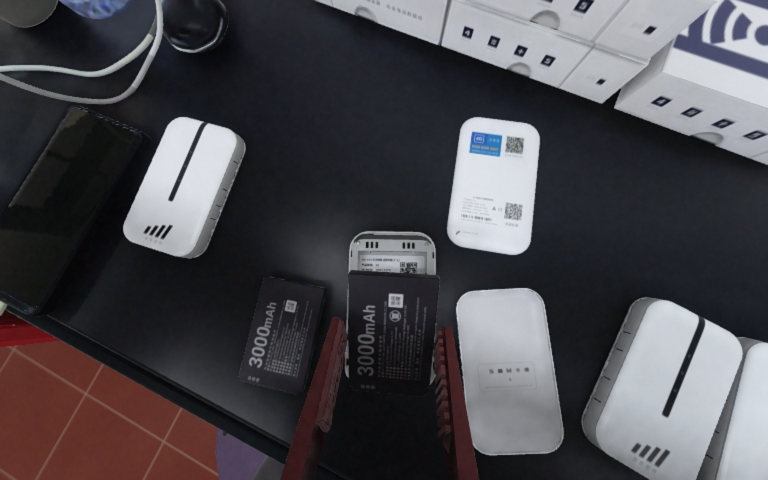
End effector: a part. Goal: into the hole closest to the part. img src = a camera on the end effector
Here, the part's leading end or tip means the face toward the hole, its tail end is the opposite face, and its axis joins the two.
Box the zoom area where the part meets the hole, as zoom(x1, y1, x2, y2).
zoom(240, 170, 550, 480)
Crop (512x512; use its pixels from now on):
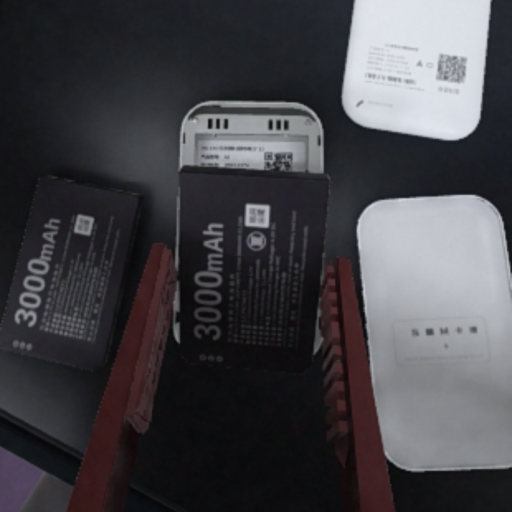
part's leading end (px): (249, 267)
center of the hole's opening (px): (249, 225)
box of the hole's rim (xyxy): [186, 132, 309, 326]
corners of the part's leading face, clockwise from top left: (181, 163), (328, 172), (310, 360), (182, 349)
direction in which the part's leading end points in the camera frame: [0.07, -0.24, 0.97]
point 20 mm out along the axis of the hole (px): (248, 233)
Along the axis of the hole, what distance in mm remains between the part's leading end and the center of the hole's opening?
Hard to tell from nearly end-on: probably 17 to 35 mm. A look from the side would settle it.
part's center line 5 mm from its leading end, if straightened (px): (249, 271)
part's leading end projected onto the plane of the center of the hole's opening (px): (250, 253)
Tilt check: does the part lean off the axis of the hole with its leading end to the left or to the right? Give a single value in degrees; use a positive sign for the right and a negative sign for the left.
2
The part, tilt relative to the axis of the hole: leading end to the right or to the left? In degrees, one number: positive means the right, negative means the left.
2
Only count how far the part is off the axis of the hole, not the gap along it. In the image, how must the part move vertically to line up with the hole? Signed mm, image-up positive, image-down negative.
+11.2 mm
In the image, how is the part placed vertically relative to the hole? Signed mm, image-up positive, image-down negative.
-11.2 mm
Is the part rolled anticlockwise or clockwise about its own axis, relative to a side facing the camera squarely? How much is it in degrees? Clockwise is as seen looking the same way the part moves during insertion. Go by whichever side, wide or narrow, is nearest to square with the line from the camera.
anticlockwise, 1 degree
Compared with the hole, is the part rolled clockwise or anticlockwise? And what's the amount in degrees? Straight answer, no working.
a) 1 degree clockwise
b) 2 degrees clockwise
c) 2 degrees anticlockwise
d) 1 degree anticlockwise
b
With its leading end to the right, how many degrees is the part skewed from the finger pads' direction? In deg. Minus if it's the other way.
-1
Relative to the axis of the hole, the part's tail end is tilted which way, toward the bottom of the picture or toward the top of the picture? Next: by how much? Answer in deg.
down, 22 degrees
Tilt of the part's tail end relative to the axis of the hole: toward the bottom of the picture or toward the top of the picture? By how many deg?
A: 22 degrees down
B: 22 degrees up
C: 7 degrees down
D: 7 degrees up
A
